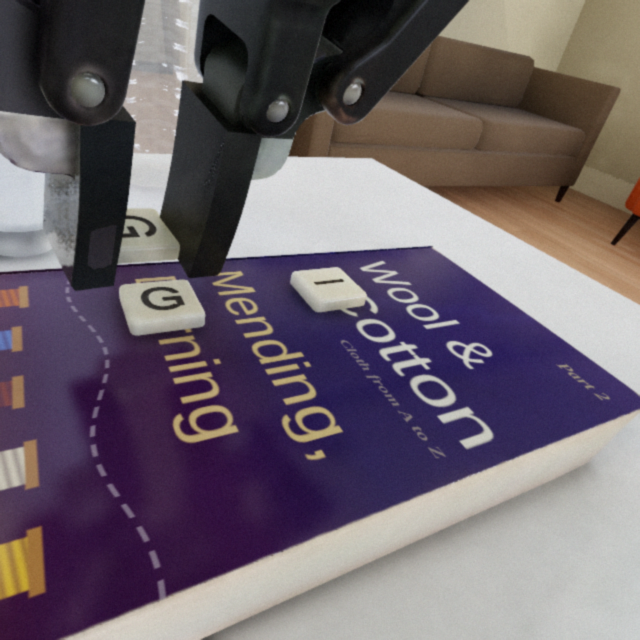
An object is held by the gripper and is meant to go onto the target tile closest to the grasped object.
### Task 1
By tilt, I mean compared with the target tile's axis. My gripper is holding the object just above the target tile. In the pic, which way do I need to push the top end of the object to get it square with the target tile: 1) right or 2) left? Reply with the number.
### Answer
2
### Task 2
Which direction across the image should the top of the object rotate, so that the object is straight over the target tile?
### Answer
Left
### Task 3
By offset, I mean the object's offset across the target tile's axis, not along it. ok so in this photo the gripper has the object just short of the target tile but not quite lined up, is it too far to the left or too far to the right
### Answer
too far to the left
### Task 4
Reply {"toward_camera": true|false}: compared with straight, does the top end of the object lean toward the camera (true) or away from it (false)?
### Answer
{"toward_camera": true}
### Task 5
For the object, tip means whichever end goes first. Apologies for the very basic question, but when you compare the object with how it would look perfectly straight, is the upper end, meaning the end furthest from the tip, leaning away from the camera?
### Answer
No
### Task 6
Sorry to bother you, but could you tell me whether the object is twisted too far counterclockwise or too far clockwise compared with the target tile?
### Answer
Counterclockwise
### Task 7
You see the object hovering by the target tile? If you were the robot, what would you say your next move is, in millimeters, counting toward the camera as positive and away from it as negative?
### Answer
+3.1 mm
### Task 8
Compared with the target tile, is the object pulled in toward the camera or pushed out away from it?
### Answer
Pushed out
